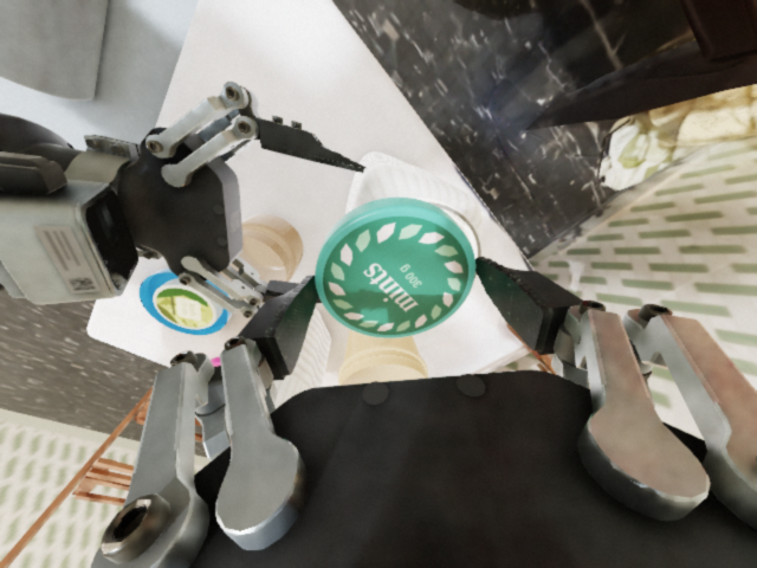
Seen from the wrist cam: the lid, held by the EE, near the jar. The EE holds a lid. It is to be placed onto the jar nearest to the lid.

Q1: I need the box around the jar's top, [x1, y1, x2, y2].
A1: [353, 203, 481, 317]
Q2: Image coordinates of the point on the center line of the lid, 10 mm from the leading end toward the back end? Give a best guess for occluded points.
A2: [395, 283]
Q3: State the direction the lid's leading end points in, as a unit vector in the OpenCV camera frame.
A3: [-0.05, -0.59, 0.80]
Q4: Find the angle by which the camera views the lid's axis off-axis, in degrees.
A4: 34
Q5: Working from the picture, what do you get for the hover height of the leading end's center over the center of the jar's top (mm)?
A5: 16
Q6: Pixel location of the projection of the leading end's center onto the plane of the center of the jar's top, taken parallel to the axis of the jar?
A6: [390, 261]
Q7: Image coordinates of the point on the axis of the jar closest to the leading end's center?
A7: [422, 281]
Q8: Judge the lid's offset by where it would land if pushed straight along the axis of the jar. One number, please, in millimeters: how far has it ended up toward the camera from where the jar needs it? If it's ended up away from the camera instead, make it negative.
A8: +11 mm
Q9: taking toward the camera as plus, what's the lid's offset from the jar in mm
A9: +11 mm
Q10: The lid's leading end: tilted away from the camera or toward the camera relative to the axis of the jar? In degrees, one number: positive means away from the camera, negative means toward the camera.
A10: -4
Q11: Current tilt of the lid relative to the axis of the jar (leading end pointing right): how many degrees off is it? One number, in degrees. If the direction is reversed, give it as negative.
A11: +2
